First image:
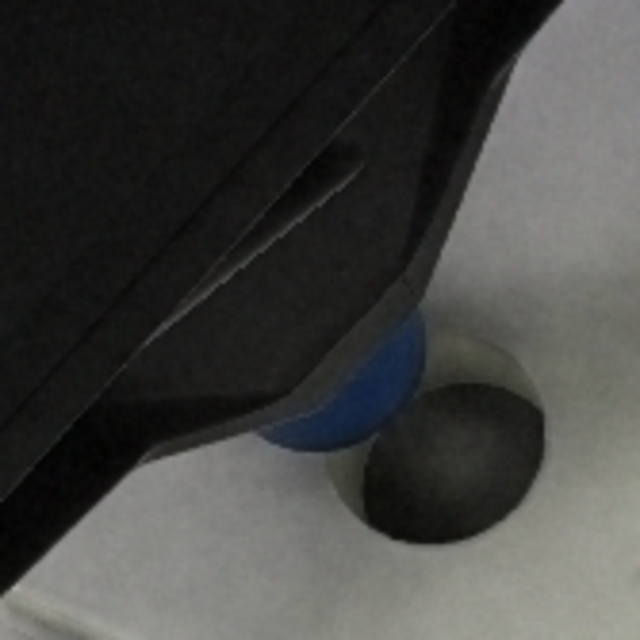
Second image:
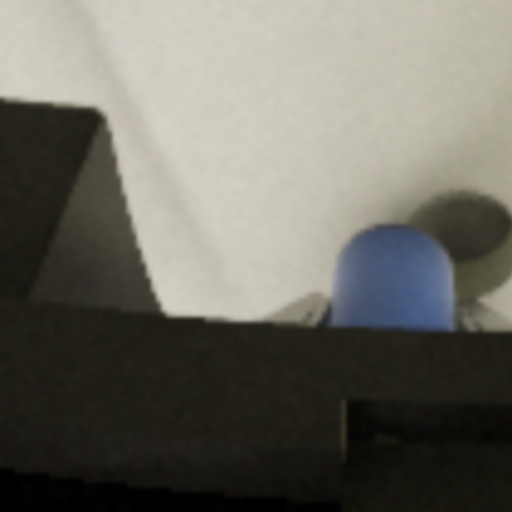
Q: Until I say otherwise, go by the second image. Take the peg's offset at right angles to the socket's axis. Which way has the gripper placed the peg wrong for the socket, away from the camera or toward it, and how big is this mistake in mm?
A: Away from the camera, 3 mm.
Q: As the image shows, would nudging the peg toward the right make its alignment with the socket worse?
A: No
